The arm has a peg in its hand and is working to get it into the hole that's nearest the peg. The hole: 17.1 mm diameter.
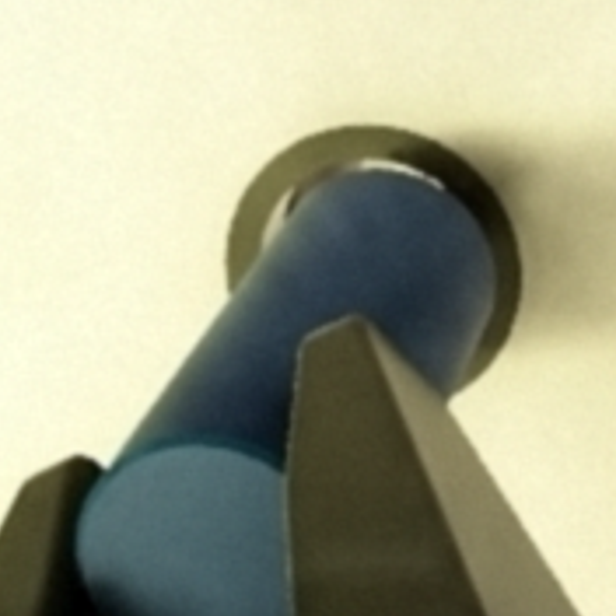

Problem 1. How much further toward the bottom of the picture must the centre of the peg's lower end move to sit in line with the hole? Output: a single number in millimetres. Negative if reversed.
2
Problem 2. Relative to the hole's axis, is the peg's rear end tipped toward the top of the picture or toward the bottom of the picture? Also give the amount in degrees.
4° down
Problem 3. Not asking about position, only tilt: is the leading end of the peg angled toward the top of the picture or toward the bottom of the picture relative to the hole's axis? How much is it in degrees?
4° up
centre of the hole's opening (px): [371, 272]
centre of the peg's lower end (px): [385, 273]
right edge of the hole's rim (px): [487, 279]
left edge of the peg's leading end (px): [276, 266]
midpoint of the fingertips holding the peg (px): [225, 451]
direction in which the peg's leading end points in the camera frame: [0.23, -0.38, 0.89]
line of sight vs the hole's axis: 20°
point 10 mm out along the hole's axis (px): [344, 311]
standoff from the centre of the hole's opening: 6 mm
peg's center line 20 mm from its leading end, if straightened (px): [328, 358]
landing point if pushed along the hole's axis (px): [401, 250]
